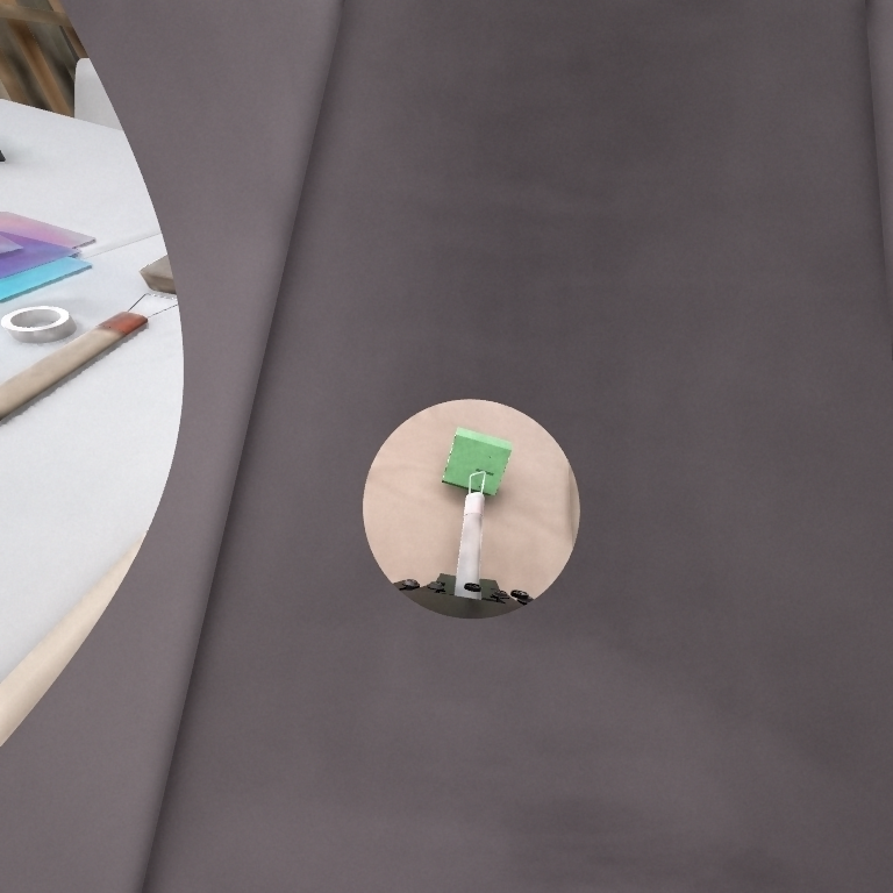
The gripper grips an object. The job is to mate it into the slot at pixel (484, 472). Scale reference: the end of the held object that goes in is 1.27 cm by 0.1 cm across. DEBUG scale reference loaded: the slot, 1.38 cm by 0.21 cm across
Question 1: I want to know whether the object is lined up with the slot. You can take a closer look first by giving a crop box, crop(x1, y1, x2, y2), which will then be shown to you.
crop(420, 430, 540, 550)
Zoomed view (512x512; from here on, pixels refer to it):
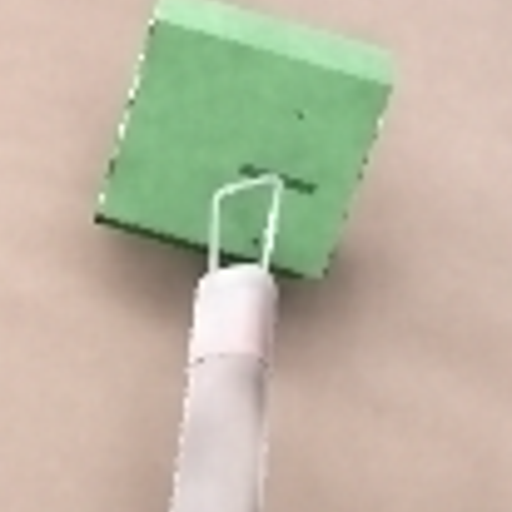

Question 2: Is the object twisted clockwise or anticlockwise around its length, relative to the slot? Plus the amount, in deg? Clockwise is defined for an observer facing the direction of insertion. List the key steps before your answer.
Across its leading end, its midline runs from [218, 189] to [278, 174]
Matched to the slot, that would run from [217, 173] to [279, 190]
So it's rolled about 36° anticlockwise
Answer: anticlockwise, 36°

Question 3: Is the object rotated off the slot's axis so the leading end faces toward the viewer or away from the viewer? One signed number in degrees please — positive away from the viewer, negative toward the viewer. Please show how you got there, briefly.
Leading end at [248, 182]
50 mm back along its center line: [229, 385]
If it were straight, that would be at [235, 340]
The difference has a component of 48.0 px away from the viewer
At about 5.88 px/mm, that's 48.0 / 5.88 = 8.2 mm
Its back end leans asin(8.2 / 50) = 9° that way, so its leading end points toward the viewer
Answer: -9

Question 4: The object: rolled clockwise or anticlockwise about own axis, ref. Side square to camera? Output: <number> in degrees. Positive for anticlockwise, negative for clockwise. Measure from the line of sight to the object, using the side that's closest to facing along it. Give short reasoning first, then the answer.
Across its leading end, its midline runs from [218, 189] to [278, 174]
Square to the camera, that would run from [216, 178] to [280, 185]
So it's rolled about 24° anticlockwise
Answer: +24

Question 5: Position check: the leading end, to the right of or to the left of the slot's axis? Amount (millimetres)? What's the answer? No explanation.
left, 5.1 mm

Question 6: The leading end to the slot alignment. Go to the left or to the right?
right
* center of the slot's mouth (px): [277, 179]
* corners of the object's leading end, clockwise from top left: [217, 187], [277, 172], [279, 176], [219, 191]
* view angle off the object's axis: 36°
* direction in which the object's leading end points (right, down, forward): [0.13, -0.53, 0.84]
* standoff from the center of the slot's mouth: 1.3 mm
